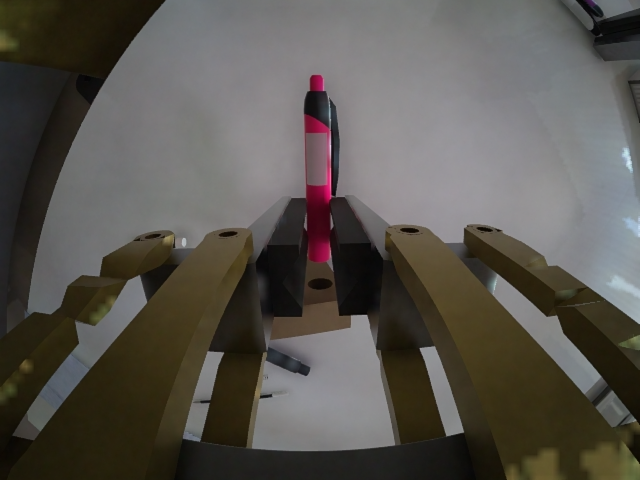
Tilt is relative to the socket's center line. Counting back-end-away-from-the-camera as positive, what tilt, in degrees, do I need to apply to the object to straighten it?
6 degrees
